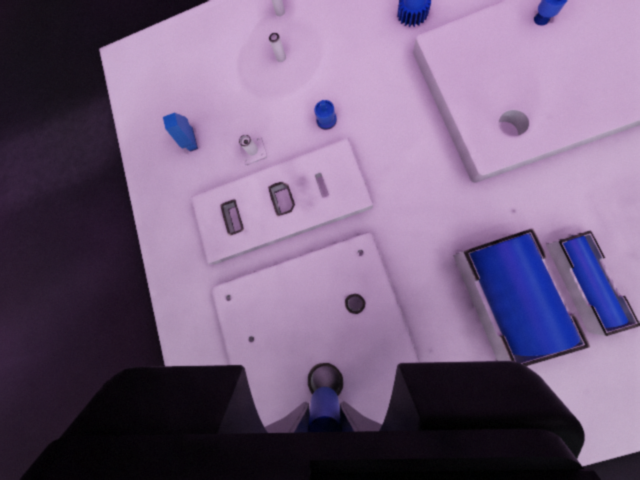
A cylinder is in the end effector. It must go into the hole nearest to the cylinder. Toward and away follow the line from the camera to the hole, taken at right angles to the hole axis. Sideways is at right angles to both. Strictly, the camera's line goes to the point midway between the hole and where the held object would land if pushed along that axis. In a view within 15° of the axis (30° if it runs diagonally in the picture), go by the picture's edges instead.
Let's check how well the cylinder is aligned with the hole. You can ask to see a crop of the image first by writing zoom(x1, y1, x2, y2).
zoom(220, 340, 360, 480)
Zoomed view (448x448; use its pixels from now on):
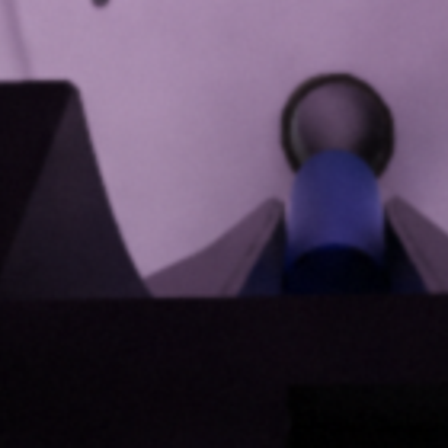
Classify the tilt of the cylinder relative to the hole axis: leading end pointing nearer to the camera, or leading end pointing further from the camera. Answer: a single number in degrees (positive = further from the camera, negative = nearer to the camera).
6
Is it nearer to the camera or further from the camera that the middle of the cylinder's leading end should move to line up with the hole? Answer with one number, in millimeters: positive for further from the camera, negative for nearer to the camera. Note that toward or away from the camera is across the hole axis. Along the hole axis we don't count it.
-8.4
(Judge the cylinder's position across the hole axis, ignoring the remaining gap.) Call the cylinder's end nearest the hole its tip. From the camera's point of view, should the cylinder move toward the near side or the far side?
Toward the near side.
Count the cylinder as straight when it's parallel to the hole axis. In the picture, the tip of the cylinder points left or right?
left
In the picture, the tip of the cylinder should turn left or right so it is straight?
right
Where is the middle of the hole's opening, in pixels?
(337, 134)
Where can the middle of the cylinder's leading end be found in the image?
(335, 195)
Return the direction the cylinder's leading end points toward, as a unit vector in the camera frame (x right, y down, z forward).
[0.01, 0.21, 0.98]
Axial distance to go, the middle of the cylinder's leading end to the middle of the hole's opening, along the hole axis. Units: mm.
4.8 mm
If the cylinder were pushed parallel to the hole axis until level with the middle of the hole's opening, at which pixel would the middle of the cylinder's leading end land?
(338, 186)
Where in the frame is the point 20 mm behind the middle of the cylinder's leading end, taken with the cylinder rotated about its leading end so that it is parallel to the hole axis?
(319, 241)
